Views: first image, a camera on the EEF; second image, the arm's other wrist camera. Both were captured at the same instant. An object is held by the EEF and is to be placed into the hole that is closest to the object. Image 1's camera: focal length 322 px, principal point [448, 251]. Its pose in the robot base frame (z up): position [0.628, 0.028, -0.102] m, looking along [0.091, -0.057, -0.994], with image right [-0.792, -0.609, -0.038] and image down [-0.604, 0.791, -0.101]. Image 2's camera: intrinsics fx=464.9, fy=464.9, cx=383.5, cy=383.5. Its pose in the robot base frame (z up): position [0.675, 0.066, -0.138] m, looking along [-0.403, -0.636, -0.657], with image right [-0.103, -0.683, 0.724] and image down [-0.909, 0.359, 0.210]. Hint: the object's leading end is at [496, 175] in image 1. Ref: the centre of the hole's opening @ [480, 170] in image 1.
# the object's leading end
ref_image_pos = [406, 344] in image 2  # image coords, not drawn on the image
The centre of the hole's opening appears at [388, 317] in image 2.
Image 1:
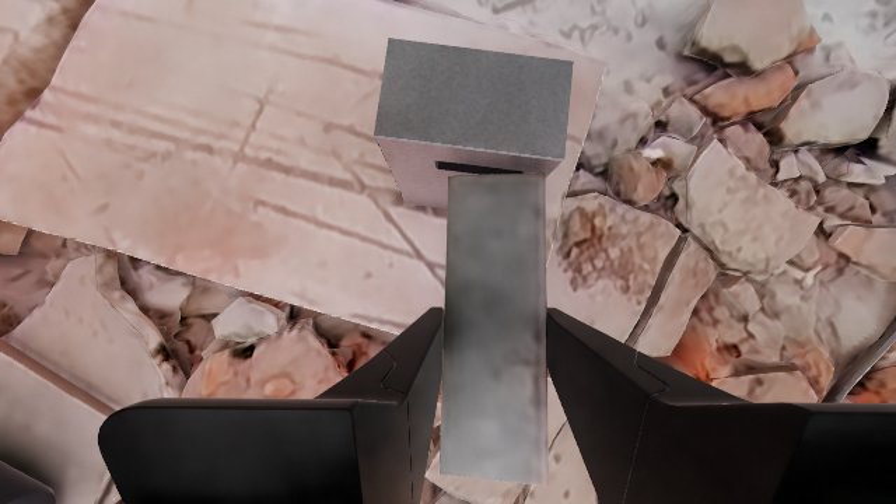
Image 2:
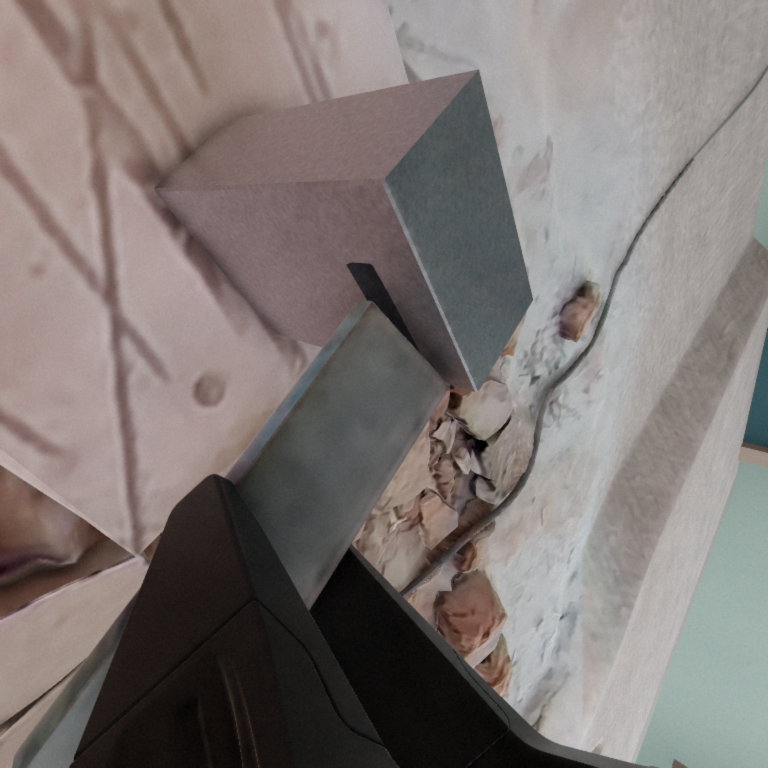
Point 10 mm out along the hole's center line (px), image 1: [477, 198]
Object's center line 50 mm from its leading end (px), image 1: [495, 328]
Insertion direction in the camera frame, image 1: [0.12, -0.99, 0.10]
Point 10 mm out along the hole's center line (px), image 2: [364, 350]
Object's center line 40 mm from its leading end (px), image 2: [301, 498]
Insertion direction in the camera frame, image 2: [0.54, -0.77, 0.34]
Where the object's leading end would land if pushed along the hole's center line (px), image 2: [413, 335]
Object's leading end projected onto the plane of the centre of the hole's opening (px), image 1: [497, 167]
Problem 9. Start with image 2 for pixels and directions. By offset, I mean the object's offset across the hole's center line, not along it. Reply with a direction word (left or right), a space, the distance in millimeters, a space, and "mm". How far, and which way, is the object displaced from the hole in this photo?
right 6.8 mm
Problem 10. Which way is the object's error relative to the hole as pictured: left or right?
Right
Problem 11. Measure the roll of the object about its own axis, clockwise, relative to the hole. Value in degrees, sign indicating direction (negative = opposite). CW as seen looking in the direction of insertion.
-11
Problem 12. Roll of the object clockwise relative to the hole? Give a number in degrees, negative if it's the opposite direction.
-11
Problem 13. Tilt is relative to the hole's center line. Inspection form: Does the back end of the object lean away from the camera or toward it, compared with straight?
The back end leans 9° away from the camera.
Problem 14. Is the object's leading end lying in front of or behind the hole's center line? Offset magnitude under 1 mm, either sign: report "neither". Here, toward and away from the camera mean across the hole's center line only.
neither
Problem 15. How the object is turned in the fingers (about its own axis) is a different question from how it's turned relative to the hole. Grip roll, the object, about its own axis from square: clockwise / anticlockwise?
Anticlockwise
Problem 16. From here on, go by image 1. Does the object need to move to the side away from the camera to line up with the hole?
Yes
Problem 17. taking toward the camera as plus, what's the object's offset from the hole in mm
+4.3 mm
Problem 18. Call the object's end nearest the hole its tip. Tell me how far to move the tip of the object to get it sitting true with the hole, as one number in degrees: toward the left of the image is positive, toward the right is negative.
-6°
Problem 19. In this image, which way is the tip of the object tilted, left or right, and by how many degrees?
Left, 6 degrees
